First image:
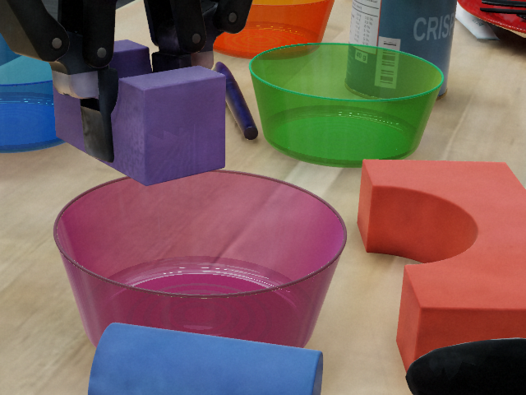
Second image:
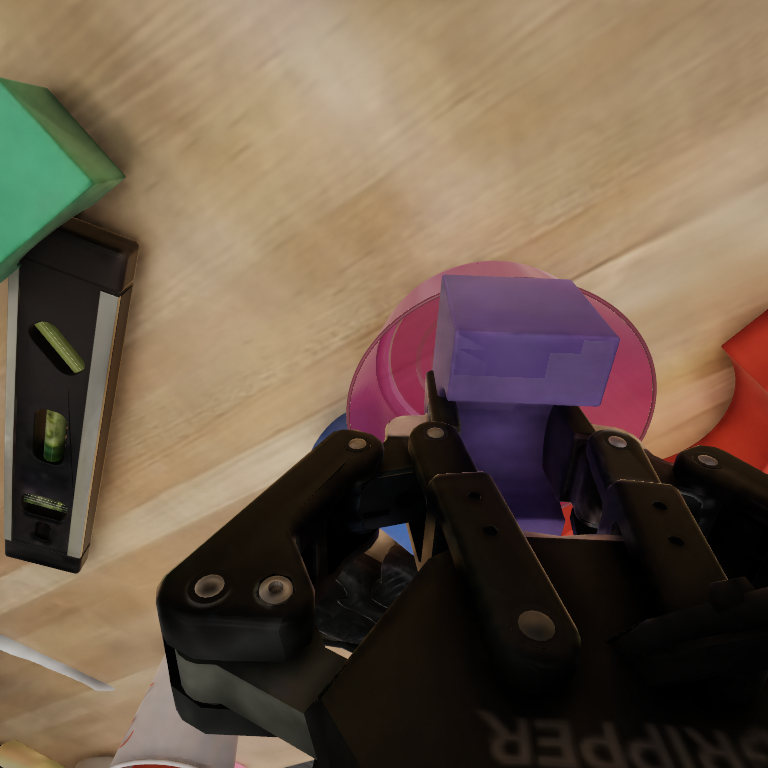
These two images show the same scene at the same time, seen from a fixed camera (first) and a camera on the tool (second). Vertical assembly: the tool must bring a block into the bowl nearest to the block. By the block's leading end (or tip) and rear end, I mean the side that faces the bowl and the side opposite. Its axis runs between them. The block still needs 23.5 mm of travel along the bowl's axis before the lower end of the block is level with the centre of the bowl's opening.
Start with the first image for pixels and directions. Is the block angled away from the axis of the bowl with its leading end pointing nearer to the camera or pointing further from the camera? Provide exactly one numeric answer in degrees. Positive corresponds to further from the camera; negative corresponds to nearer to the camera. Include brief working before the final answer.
If it were straight, the block would be seen about 68° from end-on
It's seen about 71° from end-on
Its rear end leans 71 - 68 = 3° further from the camera, so its leading end points nearer to the camera
Answer: -3
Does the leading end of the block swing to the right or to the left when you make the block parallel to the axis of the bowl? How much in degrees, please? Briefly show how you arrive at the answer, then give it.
Leading end at [137, 152]
30 mm back along its center line: [135, 81]
If it were straight, that would be at [136, 82]
The difference has a component of 1.7 px to the left
At about 2.49 px/mm, that's 1.7 / 2.49 = 0.7 mm
Its rear end leans asin(0.7 / 30) = 1° that way, so its leading end points to the right
Answer: left, 1 degree
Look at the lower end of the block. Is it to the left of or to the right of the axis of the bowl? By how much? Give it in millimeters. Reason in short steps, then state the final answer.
Leading end at [137, 152], bowl at [201, 224]
Gap along the axis ≈ 23.5 mm
Pushed straight in, it lands at [137, 203]
Its miss has a component of 64.0 px to the left
Scale that way ≈ 2.41 px/mm
Offset = 64.0 / 2.41 = 26.6 mm
Answer: left, 26.6 mm
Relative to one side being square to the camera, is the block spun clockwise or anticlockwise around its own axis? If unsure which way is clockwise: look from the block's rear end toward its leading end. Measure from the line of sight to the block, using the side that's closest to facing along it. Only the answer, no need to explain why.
anticlockwise
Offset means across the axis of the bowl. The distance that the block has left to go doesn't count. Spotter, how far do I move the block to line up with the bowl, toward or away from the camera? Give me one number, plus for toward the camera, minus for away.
+19.8 mm
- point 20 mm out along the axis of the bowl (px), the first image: [202, 179]
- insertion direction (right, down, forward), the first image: [-0.04, 0.91, 0.41]
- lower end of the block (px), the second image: [488, 387]
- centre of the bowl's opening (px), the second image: [497, 420]
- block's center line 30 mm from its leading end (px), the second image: [505, 445]
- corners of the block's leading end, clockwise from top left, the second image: [441, 272], [572, 278], [525, 479], [421, 474]
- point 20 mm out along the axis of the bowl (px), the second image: [506, 454]
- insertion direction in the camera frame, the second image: [0.02, -0.56, 0.83]
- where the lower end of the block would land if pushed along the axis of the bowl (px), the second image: [478, 351]
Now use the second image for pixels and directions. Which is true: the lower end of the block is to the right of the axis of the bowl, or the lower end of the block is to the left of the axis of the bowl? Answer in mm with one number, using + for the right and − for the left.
-0.4
